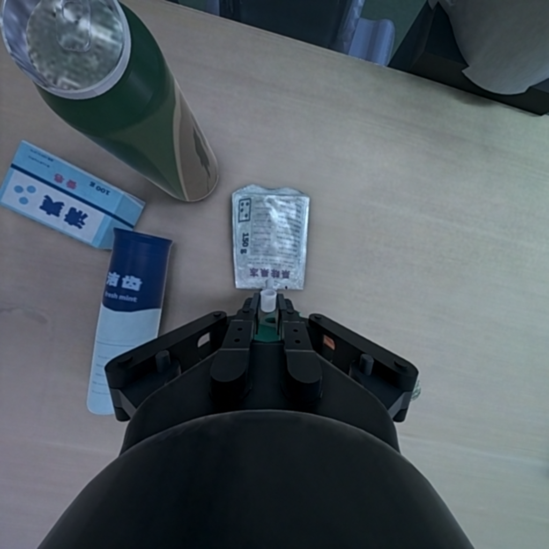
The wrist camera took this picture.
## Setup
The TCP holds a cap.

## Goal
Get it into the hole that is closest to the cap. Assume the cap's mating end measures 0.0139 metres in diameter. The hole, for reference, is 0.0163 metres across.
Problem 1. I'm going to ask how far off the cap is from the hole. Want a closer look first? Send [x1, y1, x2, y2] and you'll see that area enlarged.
[220, 260, 320, 360]
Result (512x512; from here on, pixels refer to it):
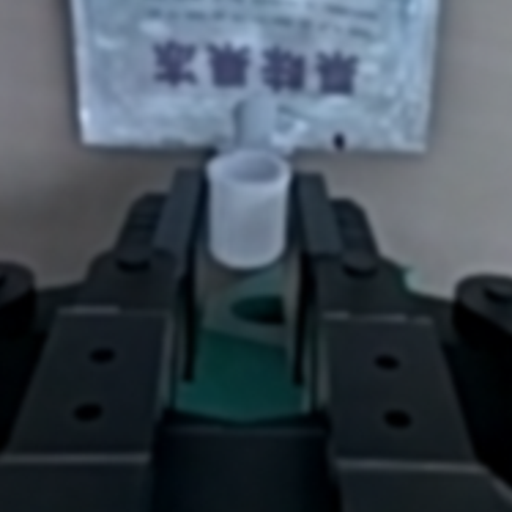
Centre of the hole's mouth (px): (273, 309)
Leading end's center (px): (245, 251)
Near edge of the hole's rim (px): (273, 325)
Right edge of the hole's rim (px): (316, 310)
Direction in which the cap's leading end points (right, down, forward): [-0.04, 0.95, 0.32]
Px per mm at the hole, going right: 5.3
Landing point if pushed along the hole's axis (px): (244, 309)
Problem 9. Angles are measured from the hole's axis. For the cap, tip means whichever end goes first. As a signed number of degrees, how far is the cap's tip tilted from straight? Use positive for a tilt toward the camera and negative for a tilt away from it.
-14.7°
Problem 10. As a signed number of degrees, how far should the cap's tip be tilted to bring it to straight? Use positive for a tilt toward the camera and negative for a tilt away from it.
+14.7°
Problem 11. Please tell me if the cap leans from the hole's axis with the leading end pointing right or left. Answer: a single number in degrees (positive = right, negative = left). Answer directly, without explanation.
-0.4
